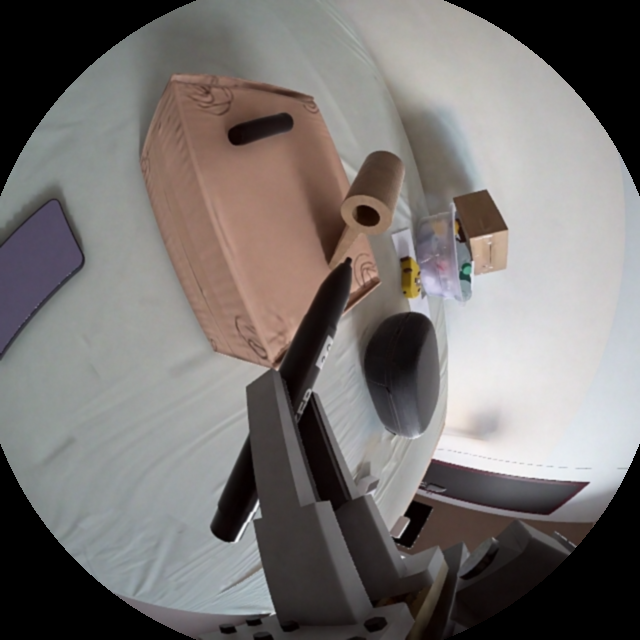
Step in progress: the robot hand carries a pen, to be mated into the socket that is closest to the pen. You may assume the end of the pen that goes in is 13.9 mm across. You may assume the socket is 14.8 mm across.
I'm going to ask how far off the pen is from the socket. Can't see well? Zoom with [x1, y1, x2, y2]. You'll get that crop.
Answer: [230, 140, 450, 360]
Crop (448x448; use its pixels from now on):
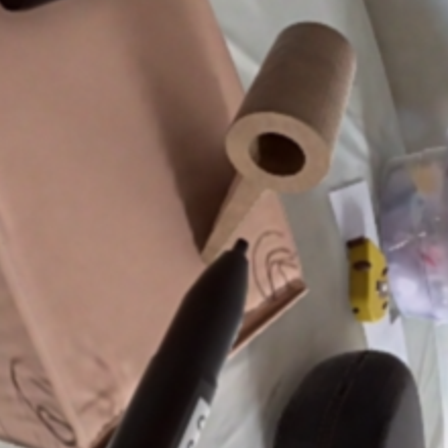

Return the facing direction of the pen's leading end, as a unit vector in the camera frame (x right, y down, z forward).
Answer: [0.38, -0.85, 0.37]

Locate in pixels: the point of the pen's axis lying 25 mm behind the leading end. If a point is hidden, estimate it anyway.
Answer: (206, 322)

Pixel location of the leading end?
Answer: (244, 238)

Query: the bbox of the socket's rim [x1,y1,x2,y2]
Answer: [248, 132, 305, 176]

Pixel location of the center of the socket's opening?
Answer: (276, 155)

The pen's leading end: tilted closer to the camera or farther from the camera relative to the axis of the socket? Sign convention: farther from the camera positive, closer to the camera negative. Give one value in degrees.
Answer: 3

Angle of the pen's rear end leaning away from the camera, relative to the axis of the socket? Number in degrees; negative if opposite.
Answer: -3

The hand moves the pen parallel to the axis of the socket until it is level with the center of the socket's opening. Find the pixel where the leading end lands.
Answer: (269, 174)

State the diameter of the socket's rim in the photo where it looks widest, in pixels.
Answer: 59

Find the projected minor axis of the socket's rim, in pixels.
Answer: 41

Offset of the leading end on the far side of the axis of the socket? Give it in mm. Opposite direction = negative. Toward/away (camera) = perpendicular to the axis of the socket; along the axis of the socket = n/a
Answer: 7.9

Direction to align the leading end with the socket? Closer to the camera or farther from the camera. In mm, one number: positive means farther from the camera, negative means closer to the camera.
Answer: -7.9

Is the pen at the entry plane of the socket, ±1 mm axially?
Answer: no

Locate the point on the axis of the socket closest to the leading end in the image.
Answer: (251, 219)

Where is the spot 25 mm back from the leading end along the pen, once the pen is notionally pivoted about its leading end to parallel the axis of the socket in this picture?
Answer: (210, 326)
